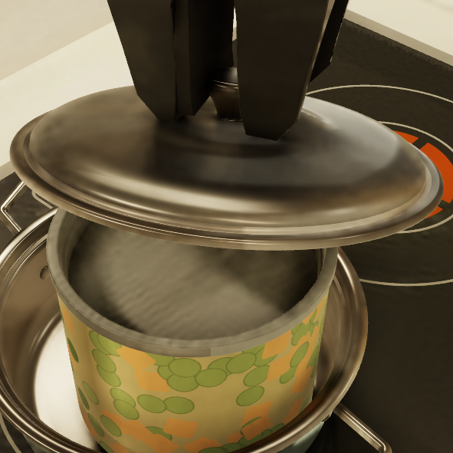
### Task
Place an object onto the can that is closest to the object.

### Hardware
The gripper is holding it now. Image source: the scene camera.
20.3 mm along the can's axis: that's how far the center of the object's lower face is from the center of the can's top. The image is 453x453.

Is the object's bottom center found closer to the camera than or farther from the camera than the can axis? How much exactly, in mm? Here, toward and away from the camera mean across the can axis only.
Farther, 2.5 mm
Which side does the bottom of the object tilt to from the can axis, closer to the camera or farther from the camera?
Closer
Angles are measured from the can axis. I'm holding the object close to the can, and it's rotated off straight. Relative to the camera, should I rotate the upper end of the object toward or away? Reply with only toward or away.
toward
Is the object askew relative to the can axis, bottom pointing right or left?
Left
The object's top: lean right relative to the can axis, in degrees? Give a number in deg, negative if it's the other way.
4
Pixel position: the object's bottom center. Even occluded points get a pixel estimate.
[228, 158]
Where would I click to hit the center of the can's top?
[192, 235]
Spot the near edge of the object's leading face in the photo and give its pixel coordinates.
[239, 250]
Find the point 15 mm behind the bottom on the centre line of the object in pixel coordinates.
[234, 89]
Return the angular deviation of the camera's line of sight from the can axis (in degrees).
46°
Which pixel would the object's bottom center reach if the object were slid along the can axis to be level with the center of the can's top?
[226, 227]
